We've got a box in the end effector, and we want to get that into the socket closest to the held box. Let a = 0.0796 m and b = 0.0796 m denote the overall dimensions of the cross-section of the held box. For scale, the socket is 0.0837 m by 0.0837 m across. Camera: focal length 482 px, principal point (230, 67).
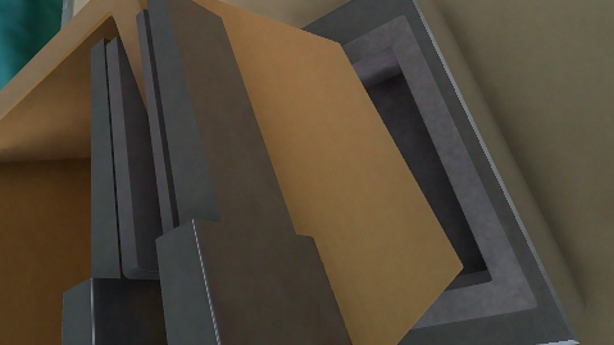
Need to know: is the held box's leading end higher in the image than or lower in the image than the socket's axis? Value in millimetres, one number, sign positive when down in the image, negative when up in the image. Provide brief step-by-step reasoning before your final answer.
Leading end at (299, 193), socket at (332, 188)
Gap along the axis ≈ 18.3 mm
Pushed straight in, it lands at (322, 192)
Its miss has a component of 3.4 px down in the image
Scale that way ≈ 2.68 px/mm
Offset = 3.4 / 2.68 = 1.3 mm
=> +1.3

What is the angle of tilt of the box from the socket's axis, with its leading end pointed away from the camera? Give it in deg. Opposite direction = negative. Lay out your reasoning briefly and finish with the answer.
Leading end at (299, 193)
50 mm back along its center line: (213, 213)
If it were straight, that would be at (210, 198)
The difference has a component of 2.5 px towards the camera
At about 2.77 px/mm, that's 2.5 / 2.77 = 0.9 mm
Its tail end leans asin(0.9 / 50) = 1° that way, so its leading end points away from the camera
=> +1

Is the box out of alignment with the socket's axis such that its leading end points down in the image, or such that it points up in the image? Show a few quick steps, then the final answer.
Leading end at (299, 193)
50 mm back along its center line: (213, 213)
If it were straight, that would be at (210, 198)
The difference has a component of 14.9 px down in the image
At about 3.74 px/mm, that's 14.9 / 3.74 = 4.0 mm
Its tail end leans asin(4.0 / 50) = 5° that way, so its leading end points up in the image
=> up

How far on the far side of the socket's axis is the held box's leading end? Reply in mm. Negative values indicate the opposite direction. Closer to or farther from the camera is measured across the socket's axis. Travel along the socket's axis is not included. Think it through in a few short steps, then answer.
Leading end at (299, 193), socket at (332, 188)
Gap along the axis ≈ 18.3 mm
Pushed straight in, it lands at (322, 192)
Its miss has a component of 9.7 px away from the camera
Scale that way ≈ 2.35 px/mm
Offset = 9.7 / 2.35 = 4.1 mm
=> +4.1

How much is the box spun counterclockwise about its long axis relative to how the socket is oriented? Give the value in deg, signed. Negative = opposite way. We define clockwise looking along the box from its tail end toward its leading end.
+6
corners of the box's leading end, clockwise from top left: (187, 143), (339, 42), (465, 268), (260, 340)
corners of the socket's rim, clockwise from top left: (224, 127), (391, 45), (493, 281), (275, 326)
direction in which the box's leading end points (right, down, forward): [0.59, 0.10, 0.80]
